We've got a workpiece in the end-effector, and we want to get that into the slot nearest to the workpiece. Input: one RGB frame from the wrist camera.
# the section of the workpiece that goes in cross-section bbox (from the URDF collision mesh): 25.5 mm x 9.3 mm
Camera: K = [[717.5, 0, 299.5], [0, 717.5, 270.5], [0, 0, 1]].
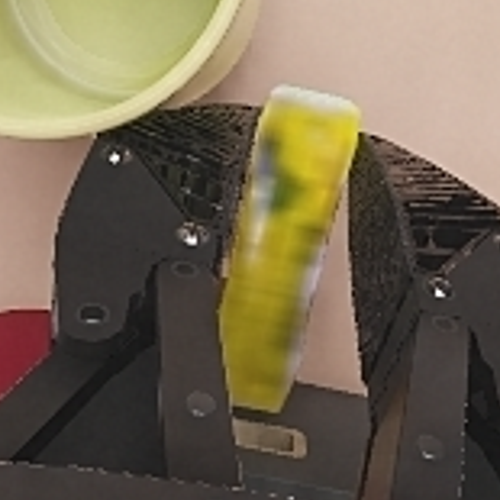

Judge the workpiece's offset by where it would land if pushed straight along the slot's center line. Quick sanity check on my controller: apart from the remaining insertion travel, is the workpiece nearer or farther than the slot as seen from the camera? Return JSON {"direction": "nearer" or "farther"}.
{"direction": "farther"}
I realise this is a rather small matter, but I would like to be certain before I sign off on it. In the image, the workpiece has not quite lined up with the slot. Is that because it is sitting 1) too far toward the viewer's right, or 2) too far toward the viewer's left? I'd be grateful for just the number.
2
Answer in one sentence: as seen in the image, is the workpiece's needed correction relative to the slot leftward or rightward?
Its needed correction is rightward.
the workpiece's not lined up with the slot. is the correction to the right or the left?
to the right
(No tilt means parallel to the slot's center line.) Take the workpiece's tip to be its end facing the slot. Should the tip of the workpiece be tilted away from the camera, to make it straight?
No
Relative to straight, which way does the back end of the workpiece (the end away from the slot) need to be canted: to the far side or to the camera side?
Far side
